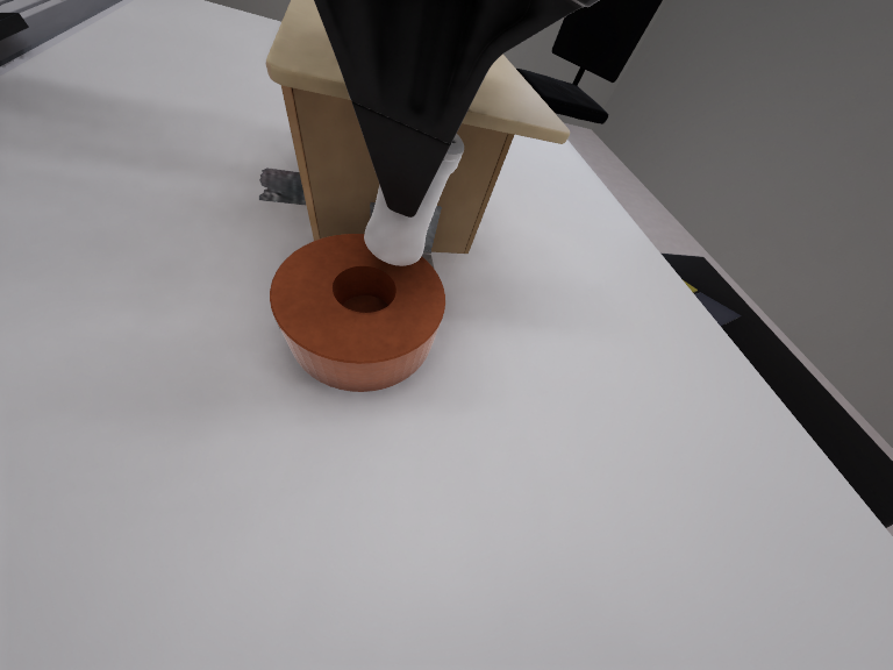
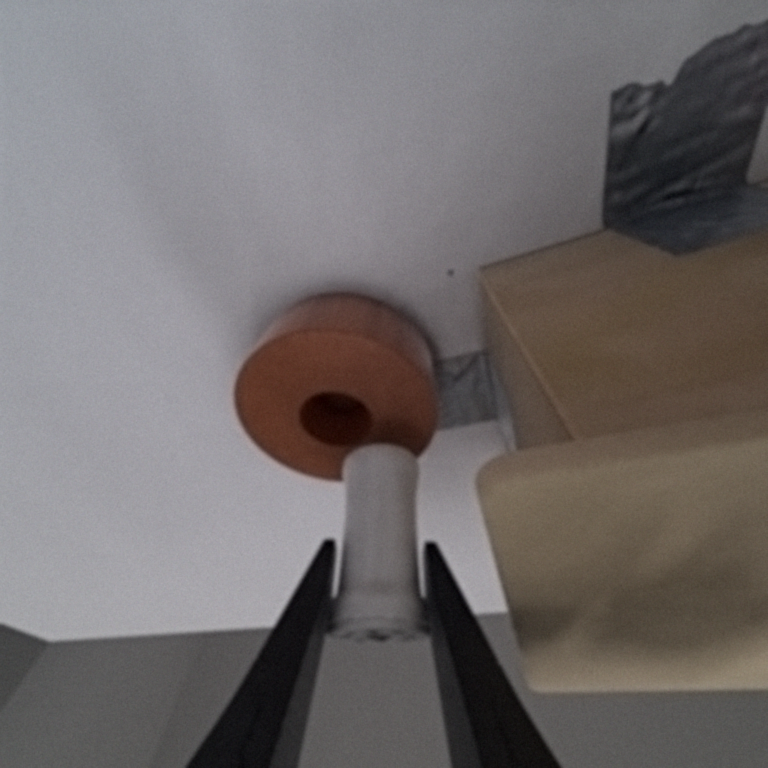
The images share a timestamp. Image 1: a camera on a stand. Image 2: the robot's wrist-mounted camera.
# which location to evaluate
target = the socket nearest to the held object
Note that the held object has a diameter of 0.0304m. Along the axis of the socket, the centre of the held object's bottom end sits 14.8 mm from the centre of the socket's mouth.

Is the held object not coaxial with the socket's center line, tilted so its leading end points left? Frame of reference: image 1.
yes
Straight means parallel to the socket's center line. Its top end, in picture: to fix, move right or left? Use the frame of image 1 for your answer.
left
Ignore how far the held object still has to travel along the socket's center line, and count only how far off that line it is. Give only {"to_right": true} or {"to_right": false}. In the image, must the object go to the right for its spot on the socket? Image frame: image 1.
{"to_right": false}
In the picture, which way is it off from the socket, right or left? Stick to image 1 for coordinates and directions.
right
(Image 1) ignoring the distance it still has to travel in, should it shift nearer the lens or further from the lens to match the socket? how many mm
nearer the lens, 17.6 mm
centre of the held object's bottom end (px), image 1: (393, 245)
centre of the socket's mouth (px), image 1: (365, 288)
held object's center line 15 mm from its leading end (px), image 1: (400, 221)
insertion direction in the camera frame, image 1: [-0.23, 0.52, 0.82]
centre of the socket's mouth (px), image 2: (336, 420)
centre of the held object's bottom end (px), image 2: (381, 464)
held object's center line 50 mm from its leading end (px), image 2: (378, 613)
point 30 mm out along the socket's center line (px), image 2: (322, 479)
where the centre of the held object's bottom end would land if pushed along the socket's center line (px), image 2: (383, 437)
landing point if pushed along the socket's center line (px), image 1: (391, 266)
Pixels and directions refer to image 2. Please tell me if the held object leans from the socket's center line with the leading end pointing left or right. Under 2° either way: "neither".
left
